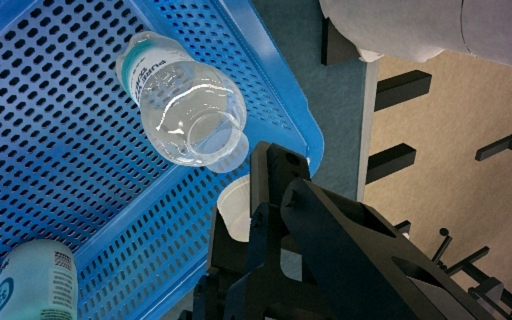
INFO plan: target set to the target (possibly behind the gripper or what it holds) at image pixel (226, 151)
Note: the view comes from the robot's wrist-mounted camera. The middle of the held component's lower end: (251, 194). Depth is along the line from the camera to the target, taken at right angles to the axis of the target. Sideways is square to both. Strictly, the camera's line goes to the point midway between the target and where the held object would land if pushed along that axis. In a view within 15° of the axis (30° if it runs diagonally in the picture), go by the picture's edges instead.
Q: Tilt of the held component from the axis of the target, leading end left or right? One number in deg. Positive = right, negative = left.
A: +14
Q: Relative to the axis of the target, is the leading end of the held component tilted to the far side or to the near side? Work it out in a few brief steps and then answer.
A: Leading end at (251, 194)
10 mm back along its center line: (259, 213)
If it were straight, that would be at (262, 207)
The difference has a component of 3.8 px to the far side
At about 1.67 px/mm, that's 3.8 / 1.67 = 2.3 mm
Its back end leans asin(2.3 / 10) = 13° that way, so its leading end points to the near side
Final answer: Near side
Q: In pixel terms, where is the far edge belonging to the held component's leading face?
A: (264, 206)
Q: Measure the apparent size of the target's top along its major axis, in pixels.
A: 50 px
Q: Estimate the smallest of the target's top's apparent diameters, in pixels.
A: 40 px
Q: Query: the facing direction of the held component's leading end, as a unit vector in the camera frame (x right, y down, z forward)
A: [-0.35, -0.73, 0.58]
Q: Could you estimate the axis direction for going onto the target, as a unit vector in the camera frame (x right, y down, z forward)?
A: [-0.46, -0.47, 0.76]
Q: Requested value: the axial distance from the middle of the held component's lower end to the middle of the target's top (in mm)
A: 33.1 mm
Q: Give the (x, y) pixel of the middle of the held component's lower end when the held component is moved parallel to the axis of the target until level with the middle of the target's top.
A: (221, 158)
